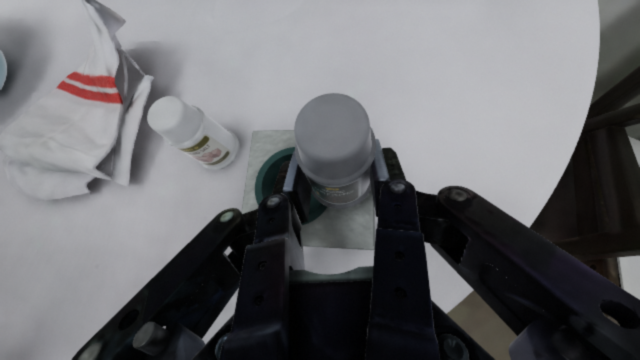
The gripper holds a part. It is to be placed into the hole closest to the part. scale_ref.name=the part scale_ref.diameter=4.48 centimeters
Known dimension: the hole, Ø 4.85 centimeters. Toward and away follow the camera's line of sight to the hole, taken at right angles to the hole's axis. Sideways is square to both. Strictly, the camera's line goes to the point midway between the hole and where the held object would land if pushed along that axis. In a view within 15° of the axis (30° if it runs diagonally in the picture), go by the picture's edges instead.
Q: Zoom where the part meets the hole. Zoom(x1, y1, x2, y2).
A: zoom(180, 10, 460, 290)
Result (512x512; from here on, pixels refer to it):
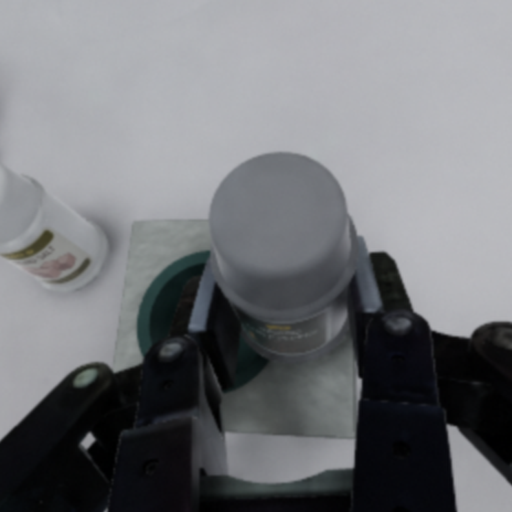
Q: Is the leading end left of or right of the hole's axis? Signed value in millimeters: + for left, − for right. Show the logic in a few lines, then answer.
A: Leading end at (292, 304), hole at (207, 319)
Gap along the axis ≈ 5.8 mm
Pushed straight in, it lands at (293, 308)
Its miss has a component of 79.9 px right
Scale that way ≈ 2.56 px/mm
Offset = 79.9 / 2.56 = 31.2 mm
Final answer: -31.2
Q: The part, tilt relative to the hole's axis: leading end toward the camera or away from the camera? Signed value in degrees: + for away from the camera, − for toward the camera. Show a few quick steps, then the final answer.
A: Leading end at (292, 304)
50 mm back along its center line: (282, 246)
If it were straight, that would be at (284, 249)
The difference has a component of 3.8 px away from the camera
At about 3.68 px/mm, that's 3.8 / 3.68 = 1.0 mm
Its back end leans asin(1.0 / 50) = 1° that way, so its leading end points toward the camera
Final answer: -1
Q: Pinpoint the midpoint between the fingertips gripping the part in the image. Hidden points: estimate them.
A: (286, 273)
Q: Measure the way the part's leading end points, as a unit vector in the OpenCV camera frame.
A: [0.14, 0.28, 0.95]
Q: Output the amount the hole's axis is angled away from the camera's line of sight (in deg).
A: 20
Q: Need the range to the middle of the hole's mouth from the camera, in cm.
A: 15.8 cm
